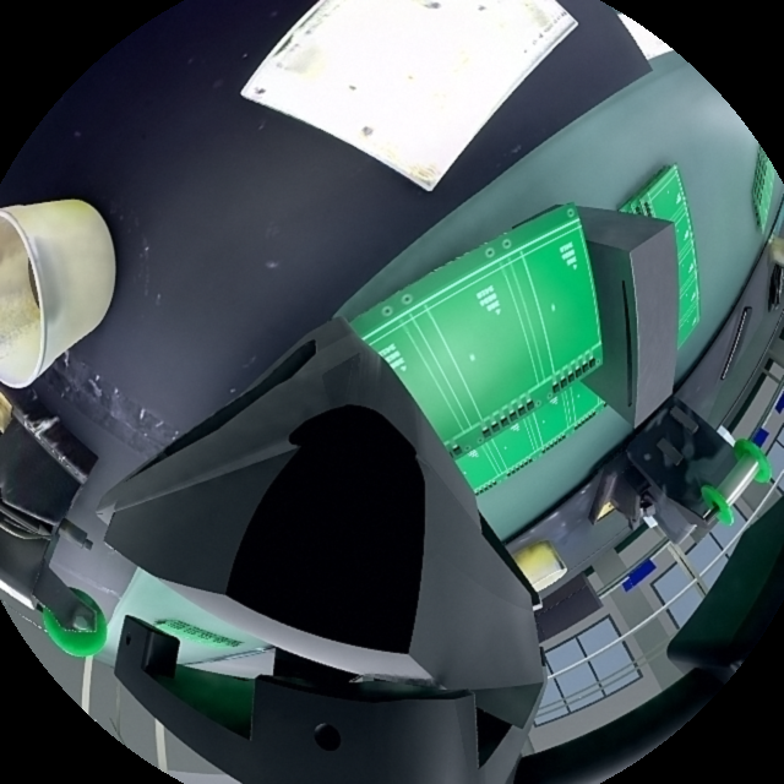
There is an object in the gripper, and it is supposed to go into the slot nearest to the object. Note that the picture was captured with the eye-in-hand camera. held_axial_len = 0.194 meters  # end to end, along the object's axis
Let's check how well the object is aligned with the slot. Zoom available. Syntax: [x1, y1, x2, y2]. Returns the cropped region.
[304, 10, 784, 490]
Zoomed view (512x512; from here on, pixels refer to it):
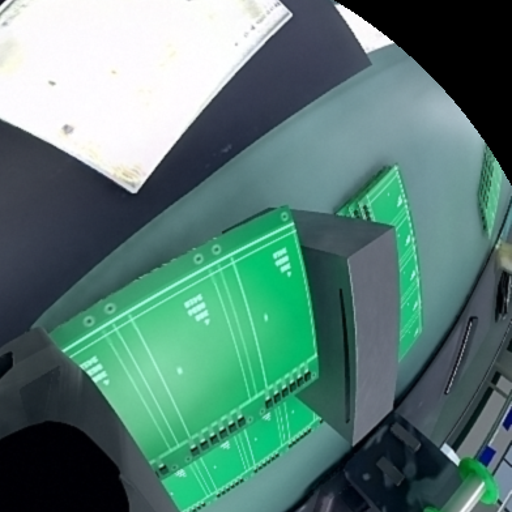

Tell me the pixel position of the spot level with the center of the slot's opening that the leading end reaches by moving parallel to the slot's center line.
(326, 290)

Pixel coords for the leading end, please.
(309, 301)

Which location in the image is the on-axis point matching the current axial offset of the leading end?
(331, 378)

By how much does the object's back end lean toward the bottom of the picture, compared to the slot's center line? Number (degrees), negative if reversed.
-1

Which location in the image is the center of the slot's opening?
(346, 366)

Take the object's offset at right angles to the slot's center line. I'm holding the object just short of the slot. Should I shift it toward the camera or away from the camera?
I should shift it away from the camera.

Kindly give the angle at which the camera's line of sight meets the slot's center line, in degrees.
56

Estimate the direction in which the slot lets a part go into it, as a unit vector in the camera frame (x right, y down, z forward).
[0.84, -0.53, -0.12]

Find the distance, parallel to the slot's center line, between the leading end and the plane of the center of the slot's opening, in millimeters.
11.0 mm

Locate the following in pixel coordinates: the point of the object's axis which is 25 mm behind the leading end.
(266, 329)

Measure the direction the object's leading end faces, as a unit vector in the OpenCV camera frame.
[0.85, -0.51, -0.10]

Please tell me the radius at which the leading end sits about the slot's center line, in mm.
37.6
